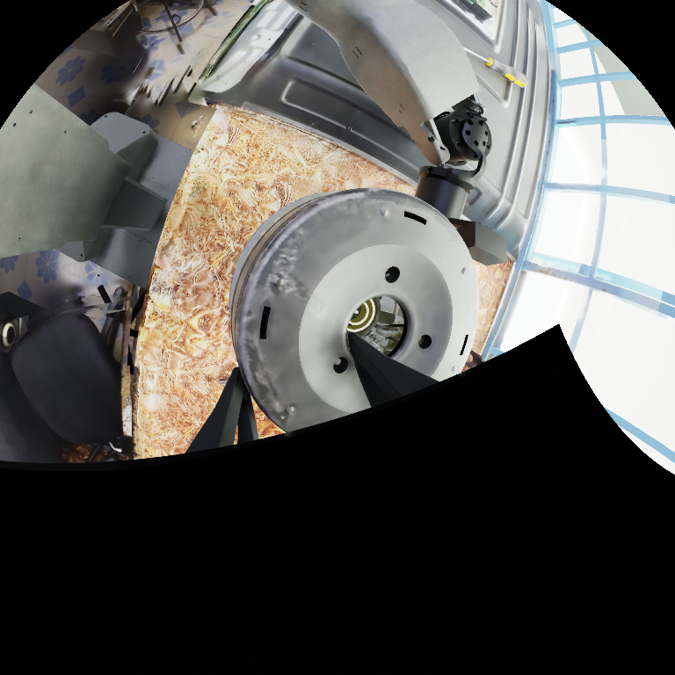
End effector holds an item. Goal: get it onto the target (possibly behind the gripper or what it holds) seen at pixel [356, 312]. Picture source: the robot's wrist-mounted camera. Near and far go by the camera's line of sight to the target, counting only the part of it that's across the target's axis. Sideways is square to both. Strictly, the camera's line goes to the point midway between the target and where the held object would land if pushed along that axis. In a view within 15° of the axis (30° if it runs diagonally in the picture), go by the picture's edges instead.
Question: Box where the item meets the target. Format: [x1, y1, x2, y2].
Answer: [130, 180, 490, 540]
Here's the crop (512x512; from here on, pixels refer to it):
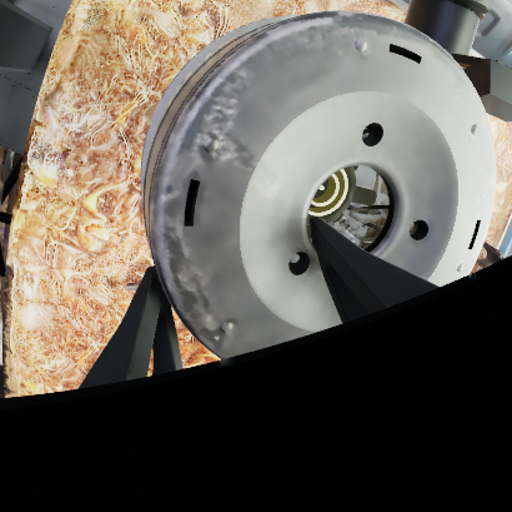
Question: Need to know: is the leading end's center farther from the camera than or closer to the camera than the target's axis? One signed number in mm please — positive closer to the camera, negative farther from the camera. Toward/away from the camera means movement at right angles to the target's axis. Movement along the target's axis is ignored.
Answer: -4
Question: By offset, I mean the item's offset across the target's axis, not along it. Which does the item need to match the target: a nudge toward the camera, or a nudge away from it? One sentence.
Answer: It needs a nudge toward the camera.
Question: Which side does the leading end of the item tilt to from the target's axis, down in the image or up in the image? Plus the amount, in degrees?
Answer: down, 1°
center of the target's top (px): [321, 187]
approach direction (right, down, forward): [-0.36, -0.34, 0.87]
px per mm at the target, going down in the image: 2.3
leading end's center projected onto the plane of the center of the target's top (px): [325, 198]
